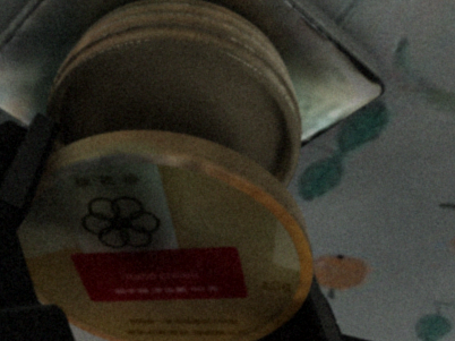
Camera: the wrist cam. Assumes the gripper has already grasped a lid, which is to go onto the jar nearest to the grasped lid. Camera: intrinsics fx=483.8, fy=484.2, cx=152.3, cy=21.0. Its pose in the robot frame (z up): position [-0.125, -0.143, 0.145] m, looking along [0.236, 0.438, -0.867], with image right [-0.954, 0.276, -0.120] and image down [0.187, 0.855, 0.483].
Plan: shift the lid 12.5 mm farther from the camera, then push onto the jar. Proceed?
Not yet. That move goes the wrong way. Move the lid 12.5 mm closer to the camera. Then push it straight on.

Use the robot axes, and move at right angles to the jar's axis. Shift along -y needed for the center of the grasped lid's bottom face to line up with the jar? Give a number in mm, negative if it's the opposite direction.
11.8

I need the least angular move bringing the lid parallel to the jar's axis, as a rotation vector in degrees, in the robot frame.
[-1, 0, 0]

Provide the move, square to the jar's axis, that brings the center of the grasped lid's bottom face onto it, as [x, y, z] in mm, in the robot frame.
[-4.1, -11.8, 0.0]

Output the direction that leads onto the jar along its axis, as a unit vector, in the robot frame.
[0.00, 0.00, -1.00]

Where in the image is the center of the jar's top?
(168, 148)

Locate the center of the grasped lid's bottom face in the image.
(158, 242)

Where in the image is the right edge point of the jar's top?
(298, 167)

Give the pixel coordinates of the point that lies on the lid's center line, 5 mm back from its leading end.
(156, 259)

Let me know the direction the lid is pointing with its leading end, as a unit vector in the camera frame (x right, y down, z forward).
[0.12, -0.47, 0.87]

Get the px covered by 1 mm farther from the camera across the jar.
2.6

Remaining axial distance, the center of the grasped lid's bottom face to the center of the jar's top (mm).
20.6 mm

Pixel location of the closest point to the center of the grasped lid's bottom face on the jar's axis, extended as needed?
(161, 209)

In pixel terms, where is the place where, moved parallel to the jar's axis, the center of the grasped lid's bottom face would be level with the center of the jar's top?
(166, 180)
